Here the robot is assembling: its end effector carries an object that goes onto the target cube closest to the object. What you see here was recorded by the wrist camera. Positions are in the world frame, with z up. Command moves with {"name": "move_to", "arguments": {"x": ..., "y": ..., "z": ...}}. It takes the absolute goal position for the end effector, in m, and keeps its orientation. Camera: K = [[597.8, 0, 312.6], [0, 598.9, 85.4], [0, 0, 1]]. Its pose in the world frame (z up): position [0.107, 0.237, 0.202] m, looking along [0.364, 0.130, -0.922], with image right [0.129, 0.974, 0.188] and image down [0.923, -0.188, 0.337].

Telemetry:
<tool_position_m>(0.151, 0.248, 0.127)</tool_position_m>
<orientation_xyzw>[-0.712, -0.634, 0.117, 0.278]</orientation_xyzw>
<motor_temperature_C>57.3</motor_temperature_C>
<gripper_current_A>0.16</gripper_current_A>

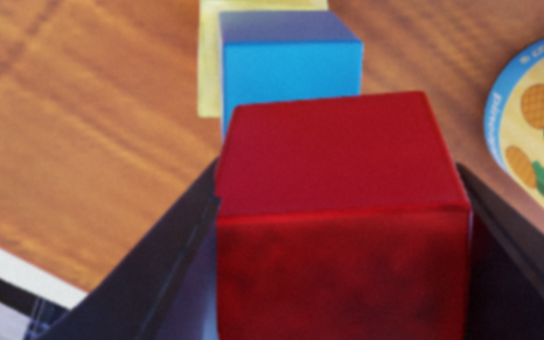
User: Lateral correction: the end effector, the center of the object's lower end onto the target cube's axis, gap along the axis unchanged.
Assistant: {"name": "move_to", "arguments": {"x": 0.151, "y": 0.246, "z": 0.127}}
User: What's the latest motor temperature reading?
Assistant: 57.3 C
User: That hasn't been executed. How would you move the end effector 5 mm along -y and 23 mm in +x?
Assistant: {"name": "move_to", "arguments": {"x": 0.174, "y": 0.243, "z": 0.127}}
